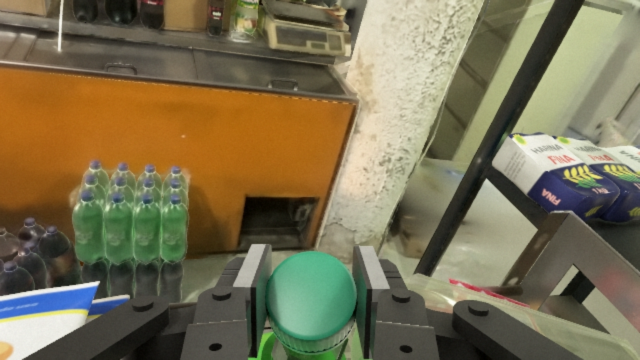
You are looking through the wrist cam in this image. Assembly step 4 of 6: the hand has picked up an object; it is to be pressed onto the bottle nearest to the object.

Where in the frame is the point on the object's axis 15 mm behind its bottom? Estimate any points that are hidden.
(311, 293)
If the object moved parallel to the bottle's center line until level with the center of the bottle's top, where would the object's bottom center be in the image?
(307, 322)
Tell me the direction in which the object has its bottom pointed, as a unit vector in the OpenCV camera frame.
[0.01, 0.57, 0.82]
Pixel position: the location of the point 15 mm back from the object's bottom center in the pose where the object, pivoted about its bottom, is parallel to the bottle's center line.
(321, 279)
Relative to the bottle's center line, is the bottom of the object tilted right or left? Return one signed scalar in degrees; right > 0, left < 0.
7
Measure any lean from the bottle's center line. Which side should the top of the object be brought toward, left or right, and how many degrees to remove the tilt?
Right, 7°
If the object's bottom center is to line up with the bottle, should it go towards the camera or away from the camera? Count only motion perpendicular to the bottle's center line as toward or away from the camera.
Towards
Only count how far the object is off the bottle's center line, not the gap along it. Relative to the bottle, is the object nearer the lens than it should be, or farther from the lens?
Farther
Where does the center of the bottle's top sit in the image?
(313, 335)
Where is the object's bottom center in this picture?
(312, 308)
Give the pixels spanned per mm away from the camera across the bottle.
2.3
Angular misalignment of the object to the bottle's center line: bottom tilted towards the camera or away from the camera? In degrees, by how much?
Away, 25°
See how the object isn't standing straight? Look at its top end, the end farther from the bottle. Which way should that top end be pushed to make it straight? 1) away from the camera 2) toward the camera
1
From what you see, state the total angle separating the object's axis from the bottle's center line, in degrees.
26°
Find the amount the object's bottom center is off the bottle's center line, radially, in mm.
5.7 mm
